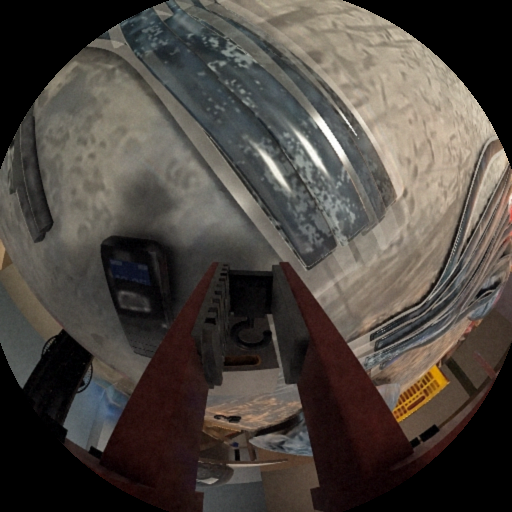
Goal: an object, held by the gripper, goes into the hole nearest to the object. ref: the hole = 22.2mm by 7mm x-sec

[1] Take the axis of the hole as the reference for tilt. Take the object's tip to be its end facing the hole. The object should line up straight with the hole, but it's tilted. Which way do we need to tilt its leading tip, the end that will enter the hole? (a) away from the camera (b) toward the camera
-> a
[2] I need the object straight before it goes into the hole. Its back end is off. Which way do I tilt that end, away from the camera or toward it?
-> Toward the camera.
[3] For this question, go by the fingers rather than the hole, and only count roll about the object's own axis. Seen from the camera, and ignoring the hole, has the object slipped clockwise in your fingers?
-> Yes
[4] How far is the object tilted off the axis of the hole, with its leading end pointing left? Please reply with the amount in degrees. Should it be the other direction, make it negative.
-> 0
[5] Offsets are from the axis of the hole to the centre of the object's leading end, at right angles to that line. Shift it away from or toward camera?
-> Away
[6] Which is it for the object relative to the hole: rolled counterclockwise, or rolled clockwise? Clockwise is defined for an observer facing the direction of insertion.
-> clockwise
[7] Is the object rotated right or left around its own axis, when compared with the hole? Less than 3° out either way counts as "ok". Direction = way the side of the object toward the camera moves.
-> left
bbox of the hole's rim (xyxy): [221, 355, 259, 366]
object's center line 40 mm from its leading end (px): (250, 281)
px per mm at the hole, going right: 1.7
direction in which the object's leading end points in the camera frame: [-0.01, 0.93, 0.37]
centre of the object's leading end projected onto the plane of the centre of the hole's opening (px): (251, 366)
